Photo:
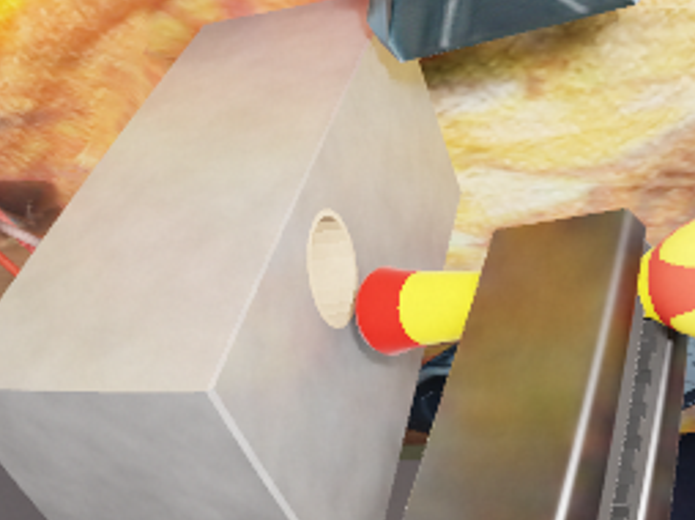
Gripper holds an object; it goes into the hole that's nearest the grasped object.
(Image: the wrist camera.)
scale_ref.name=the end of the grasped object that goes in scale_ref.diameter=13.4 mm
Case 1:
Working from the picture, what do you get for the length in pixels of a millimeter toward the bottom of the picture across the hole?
6.5
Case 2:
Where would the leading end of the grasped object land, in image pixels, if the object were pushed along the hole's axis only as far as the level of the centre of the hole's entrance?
(342, 314)
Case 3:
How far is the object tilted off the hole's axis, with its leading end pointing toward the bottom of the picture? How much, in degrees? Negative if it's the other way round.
0
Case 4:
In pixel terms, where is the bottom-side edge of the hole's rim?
(339, 321)
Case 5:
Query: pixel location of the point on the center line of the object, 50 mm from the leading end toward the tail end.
(675, 284)
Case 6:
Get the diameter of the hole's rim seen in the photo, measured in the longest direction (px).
105 px
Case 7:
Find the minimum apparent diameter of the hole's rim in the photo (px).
43 px
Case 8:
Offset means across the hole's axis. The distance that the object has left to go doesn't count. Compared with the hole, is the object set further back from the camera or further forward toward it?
Further back
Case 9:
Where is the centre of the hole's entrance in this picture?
(333, 268)
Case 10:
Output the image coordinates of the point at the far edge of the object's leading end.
(410, 307)
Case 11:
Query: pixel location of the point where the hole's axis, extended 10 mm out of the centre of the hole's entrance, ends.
(394, 262)
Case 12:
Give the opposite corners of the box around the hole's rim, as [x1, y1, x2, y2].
[310, 216, 354, 321]
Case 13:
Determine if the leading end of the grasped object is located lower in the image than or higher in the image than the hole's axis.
lower
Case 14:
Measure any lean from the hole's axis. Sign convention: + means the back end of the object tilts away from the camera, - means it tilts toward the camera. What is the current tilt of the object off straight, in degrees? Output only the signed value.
-24
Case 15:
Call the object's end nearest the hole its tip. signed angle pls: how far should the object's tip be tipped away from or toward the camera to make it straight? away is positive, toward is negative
-24°
